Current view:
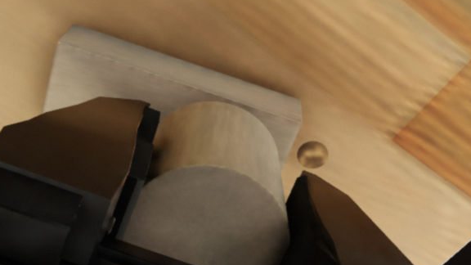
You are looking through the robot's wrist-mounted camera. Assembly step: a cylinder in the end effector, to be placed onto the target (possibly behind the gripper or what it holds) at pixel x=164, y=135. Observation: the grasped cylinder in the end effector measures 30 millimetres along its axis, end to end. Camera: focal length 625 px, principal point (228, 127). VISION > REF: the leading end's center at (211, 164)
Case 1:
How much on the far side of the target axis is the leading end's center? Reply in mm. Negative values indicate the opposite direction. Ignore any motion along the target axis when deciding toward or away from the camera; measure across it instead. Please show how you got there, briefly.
Leading end at (211, 164), target at (164, 135)
Gap along the axis ≈ 16.3 mm
Pushed straight on, it lands at (216, 131)
Its miss has a component of 17.2 px to the near side
Scale that way ≈ 3.68 px/mm
Offset = 17.2 / 3.68 = 4.7 mm
Answer: -4.7
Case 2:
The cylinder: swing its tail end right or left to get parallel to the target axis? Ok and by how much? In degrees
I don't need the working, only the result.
Left, 2 degrees
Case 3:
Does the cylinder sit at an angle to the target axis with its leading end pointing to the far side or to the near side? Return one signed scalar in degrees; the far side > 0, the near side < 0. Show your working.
If it were straight, the cylinder would be seen about 29° from end-on
It's seen about 26° from end-on
Its tail end leans 29 - 26 = 3° to the near side, so its leading end points to the far side
Answer: 3
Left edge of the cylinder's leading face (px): (145, 148)
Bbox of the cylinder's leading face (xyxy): [144, 100, 278, 222]
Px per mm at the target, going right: 4.1
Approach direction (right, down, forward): [0.06, -0.43, 0.90]
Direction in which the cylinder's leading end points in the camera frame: [0.01, -0.39, 0.92]
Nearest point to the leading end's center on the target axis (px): (153, 168)
